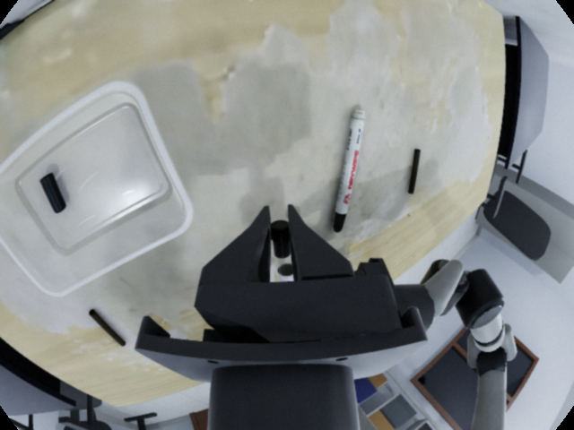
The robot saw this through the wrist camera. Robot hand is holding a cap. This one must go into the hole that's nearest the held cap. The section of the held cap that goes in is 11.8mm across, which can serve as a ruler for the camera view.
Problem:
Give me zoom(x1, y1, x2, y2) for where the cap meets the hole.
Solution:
zoom(230, 210, 330, 310)
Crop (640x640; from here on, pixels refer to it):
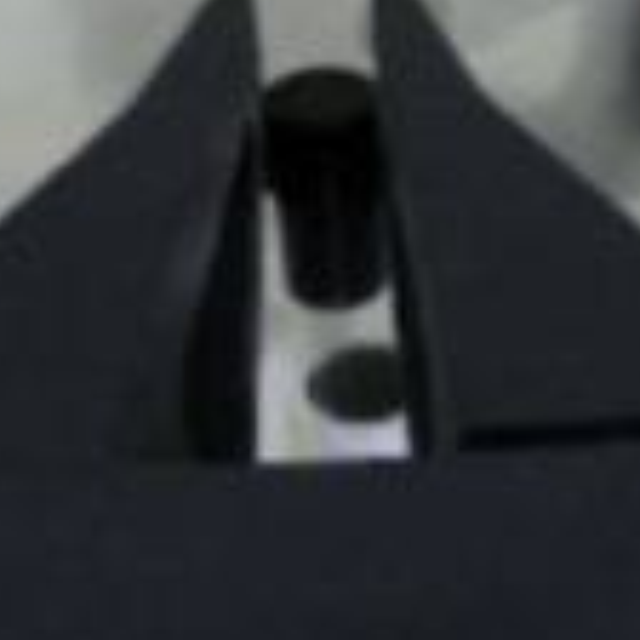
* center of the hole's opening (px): (365, 381)
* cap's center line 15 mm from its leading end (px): (326, 167)
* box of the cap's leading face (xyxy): [284, 250, 390, 314]
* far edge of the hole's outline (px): (361, 345)
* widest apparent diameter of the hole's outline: 103 px
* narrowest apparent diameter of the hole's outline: 73 px
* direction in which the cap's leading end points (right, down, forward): [0.07, 0.88, 0.46]
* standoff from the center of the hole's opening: 16.4 mm
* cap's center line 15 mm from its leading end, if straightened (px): (325, 175)
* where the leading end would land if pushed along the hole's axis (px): (348, 383)
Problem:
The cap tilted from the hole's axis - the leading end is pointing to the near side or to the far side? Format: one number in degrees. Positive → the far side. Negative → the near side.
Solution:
-5
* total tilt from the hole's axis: 5°
